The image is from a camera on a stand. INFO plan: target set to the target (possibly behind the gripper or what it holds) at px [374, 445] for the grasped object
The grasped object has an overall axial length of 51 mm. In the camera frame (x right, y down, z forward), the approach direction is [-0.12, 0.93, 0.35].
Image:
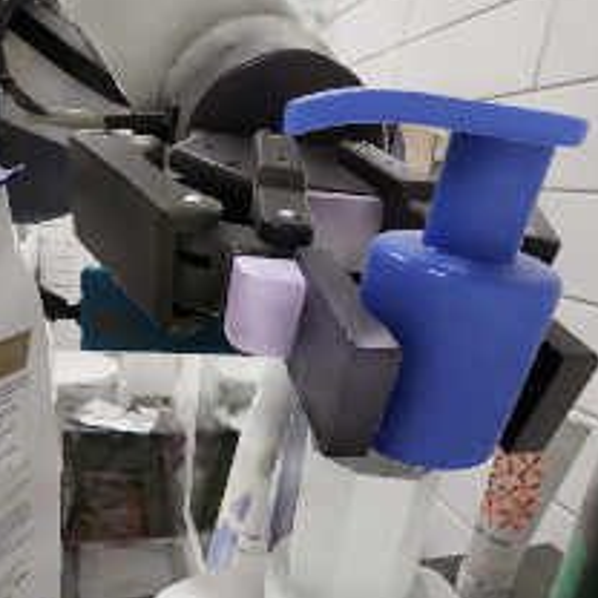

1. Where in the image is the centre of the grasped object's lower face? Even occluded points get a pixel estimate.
(411, 419)
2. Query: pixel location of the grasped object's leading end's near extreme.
(402, 465)
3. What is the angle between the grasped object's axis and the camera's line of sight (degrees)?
61°
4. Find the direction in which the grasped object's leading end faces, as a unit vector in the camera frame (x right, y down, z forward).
[-0.13, 0.86, 0.50]
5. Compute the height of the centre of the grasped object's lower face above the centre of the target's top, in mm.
5 mm
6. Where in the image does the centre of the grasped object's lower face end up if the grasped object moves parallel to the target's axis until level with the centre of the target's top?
(406, 442)
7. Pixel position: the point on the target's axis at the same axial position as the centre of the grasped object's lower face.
(379, 421)
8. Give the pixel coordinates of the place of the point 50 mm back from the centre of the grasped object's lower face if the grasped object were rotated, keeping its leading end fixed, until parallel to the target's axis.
(482, 120)
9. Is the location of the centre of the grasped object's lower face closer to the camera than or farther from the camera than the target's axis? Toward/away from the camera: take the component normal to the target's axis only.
Farther
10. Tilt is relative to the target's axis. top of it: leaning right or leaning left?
right
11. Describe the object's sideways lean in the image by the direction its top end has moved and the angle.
Right, 4°
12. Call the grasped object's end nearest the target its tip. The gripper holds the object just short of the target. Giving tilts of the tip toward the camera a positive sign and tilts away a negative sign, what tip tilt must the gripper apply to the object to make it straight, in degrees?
+9°
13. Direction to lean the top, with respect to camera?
Away from the camera.
